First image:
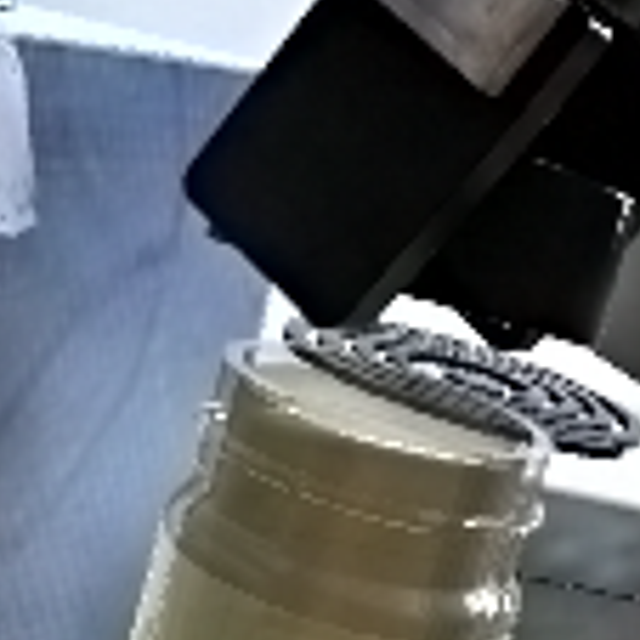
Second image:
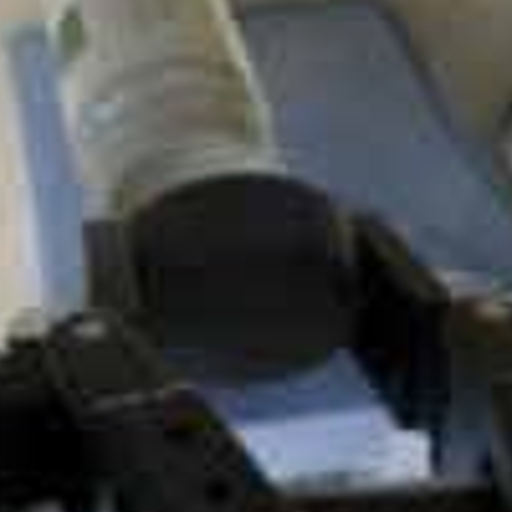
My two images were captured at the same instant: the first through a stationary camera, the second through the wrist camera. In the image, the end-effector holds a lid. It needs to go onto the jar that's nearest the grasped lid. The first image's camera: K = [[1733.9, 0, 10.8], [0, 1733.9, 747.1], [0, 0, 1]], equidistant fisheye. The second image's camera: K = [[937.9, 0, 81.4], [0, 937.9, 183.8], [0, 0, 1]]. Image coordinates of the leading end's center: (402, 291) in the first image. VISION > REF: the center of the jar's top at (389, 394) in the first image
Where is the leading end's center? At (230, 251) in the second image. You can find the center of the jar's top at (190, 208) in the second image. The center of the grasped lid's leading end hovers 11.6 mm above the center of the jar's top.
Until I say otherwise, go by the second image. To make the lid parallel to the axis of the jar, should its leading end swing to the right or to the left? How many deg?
7° left
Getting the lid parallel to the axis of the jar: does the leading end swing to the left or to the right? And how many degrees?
7° left
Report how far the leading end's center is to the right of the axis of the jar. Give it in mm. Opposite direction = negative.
4.5
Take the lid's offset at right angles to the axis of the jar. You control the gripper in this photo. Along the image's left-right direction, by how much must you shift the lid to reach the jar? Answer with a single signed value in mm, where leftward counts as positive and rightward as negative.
+4.5 mm
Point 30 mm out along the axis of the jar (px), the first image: (465, 121)
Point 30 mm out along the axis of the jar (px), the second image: (230, 340)
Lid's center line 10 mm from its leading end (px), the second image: (238, 298)
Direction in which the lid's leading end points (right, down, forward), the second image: [-0.02, -0.74, 0.68]
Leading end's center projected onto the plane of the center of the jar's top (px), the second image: (215, 205)
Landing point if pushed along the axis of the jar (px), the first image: (372, 397)
